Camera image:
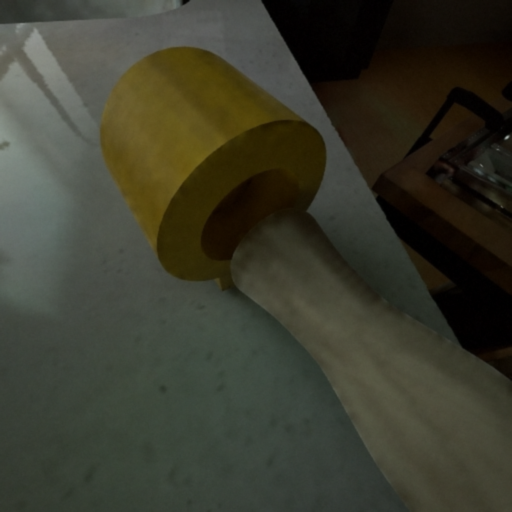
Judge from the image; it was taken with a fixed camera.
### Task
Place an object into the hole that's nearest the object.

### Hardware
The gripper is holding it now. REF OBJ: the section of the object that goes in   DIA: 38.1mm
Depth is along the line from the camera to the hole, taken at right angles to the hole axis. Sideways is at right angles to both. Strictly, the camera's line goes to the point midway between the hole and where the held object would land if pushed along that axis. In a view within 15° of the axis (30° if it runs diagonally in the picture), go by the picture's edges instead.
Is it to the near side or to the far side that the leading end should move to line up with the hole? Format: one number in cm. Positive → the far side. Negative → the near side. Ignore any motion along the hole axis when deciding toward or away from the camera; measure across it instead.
-0.72

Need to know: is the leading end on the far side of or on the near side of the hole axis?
Far side

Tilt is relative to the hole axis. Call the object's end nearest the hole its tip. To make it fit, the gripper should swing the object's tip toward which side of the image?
Right

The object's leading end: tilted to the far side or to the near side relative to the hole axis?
Far side

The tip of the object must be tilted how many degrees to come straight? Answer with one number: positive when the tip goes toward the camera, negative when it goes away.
+4°

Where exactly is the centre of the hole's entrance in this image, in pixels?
[253, 221]

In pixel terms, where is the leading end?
[265, 243]

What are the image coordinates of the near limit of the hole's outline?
[229, 191]

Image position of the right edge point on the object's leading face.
[298, 212]

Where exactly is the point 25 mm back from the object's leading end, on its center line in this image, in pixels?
[311, 291]

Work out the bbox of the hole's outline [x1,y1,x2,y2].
[200, 168, 298, 260]

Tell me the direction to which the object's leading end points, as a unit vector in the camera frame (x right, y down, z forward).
[-0.60, -0.67, 0.43]

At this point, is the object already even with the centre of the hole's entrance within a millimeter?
No

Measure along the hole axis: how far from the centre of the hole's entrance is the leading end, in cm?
0.71 cm

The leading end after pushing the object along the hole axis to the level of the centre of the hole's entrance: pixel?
[255, 231]

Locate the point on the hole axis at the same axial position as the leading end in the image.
[264, 234]
